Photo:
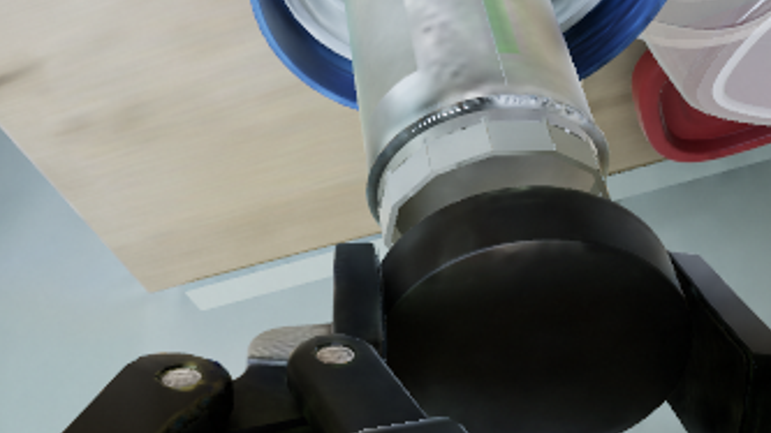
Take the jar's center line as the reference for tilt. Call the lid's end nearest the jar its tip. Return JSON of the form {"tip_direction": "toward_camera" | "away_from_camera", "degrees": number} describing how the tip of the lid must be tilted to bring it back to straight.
{"tip_direction": "toward_camera", "degrees": 14}

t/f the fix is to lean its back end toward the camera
false

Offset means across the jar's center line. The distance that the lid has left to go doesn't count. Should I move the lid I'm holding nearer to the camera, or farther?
I should move it farther.
